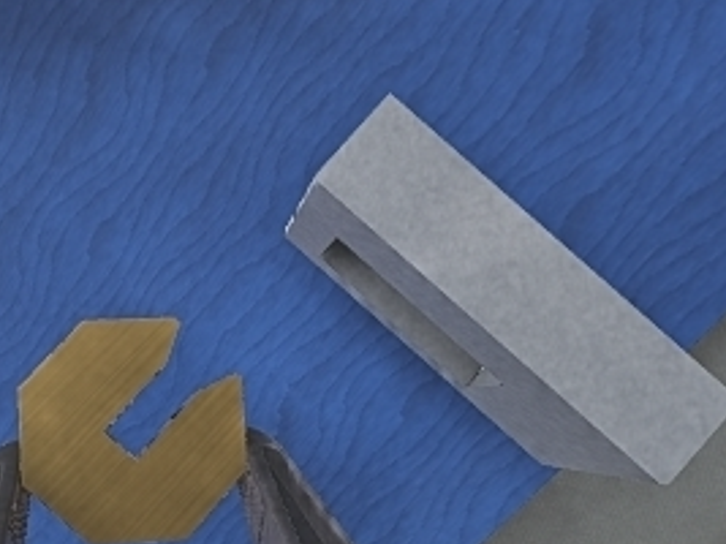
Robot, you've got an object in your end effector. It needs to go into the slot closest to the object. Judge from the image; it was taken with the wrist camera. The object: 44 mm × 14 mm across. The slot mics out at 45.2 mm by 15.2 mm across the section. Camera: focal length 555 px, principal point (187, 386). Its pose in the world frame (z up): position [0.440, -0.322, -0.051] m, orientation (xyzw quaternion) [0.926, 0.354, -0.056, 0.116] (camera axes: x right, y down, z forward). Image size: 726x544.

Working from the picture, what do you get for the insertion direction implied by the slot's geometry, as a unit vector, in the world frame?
[0.00, 0.96, -0.28]
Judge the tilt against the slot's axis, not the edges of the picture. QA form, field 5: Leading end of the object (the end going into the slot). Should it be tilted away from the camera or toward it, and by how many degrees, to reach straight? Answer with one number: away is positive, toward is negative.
-6°
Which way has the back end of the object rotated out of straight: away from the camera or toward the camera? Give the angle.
Toward the camera, 6°
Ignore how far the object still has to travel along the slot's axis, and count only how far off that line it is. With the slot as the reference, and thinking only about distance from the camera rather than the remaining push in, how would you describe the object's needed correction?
Further from the camera
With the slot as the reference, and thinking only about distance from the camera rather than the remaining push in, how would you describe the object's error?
Closer to the camera than the target
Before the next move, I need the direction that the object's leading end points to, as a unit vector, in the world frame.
[-0.01, 0.92, -0.38]
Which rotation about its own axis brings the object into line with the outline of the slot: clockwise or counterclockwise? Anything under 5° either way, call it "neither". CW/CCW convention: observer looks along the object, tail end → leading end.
neither
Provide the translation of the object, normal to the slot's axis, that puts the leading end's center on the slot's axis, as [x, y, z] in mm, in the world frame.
[27.2, -0.4, -1.3]
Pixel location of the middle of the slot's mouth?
(405, 316)
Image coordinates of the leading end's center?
(203, 352)
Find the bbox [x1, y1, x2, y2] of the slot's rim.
[318, 236, 504, 387]
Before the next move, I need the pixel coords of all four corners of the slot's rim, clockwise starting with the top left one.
(336, 236), (504, 385), (466, 387), (318, 256)
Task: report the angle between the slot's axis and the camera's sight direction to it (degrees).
69°
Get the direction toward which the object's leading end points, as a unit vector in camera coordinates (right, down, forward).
[0.66, -0.74, 0.14]
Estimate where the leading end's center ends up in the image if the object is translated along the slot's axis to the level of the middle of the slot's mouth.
(313, 231)
